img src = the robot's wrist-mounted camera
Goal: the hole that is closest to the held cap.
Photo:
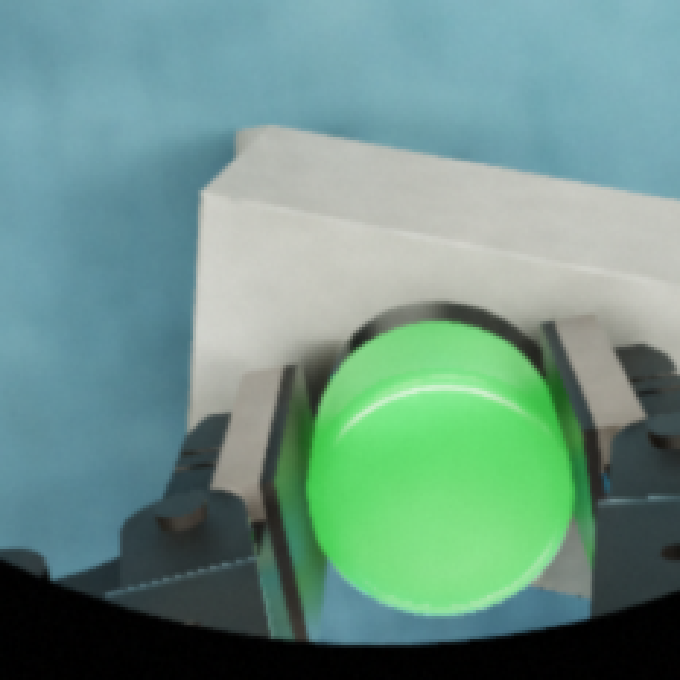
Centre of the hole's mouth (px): (446, 413)
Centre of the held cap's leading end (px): (436, 437)
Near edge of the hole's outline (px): (487, 311)
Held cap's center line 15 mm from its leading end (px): (440, 486)
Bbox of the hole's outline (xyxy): [327, 301, 568, 518]
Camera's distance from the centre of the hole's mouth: 18.5 cm
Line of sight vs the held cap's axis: 22°
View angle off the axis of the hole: 30°
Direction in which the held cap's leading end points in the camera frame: [0.01, -0.28, 0.96]
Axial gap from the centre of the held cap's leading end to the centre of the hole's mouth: 6.7 mm
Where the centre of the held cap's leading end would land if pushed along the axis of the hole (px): (446, 412)
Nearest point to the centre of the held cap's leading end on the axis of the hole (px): (435, 438)
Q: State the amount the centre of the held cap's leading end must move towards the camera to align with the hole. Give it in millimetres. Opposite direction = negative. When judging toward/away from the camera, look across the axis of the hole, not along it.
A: -0.2
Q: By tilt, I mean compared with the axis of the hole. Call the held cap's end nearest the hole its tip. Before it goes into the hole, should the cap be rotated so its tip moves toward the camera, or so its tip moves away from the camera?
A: It should be rotated so its tip moves toward the camera.
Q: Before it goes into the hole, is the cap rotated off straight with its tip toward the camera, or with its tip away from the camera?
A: It's rotated with its tip away from the camera.
